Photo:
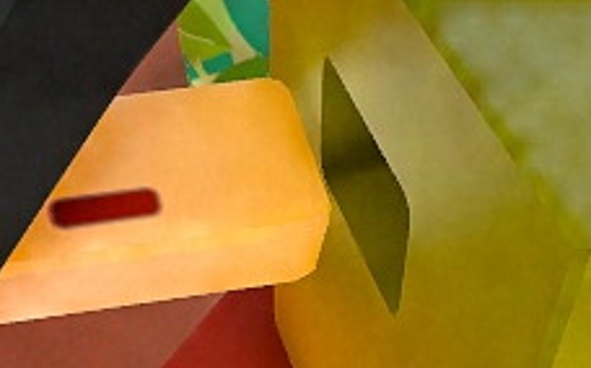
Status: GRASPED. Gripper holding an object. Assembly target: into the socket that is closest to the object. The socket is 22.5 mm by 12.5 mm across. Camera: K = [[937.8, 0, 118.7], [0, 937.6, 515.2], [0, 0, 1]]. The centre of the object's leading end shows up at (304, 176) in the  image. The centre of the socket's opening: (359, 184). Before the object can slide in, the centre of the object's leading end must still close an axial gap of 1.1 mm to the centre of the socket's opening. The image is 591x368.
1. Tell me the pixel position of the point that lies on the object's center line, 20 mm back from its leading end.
(110, 202)
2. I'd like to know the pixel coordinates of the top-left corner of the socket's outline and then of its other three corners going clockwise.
(323, 47), (412, 206), (396, 325), (319, 168)
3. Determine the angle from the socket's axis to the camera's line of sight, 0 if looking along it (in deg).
73.9°
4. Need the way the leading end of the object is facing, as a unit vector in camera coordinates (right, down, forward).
[0.98, -0.16, 0.08]
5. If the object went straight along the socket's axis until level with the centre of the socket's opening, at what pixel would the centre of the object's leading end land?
(314, 173)
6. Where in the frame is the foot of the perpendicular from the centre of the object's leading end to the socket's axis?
(347, 187)
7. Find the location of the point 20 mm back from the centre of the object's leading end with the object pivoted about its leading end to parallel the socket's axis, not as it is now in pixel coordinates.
(112, 222)
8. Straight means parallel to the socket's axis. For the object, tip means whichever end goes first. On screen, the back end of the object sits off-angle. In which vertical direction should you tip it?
Down
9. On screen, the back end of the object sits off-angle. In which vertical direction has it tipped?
Up
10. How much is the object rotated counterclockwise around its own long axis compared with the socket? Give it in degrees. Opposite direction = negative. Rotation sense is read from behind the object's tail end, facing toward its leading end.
-10.3
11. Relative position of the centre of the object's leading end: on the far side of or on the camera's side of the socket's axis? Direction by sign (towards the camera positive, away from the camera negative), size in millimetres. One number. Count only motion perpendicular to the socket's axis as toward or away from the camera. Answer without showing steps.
-14.9
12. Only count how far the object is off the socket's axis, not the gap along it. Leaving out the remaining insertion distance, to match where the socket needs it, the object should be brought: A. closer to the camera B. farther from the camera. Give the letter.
A
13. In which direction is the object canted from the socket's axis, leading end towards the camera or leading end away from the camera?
Away
